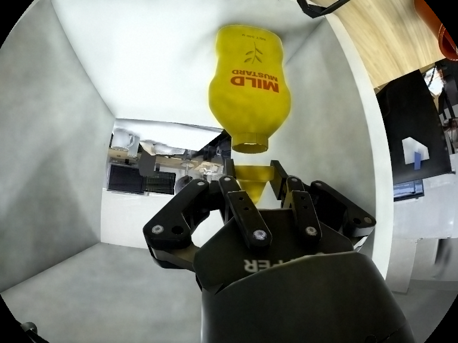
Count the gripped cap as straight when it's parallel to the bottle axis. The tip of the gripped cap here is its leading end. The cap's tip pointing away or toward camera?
toward
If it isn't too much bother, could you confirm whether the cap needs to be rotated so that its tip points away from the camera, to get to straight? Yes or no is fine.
Yes
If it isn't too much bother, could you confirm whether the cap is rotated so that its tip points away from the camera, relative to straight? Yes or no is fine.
No
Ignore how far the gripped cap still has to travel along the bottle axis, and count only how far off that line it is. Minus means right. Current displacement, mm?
-3.1 mm
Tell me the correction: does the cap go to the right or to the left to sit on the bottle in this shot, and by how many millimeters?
To the left, 3.1 millimeters
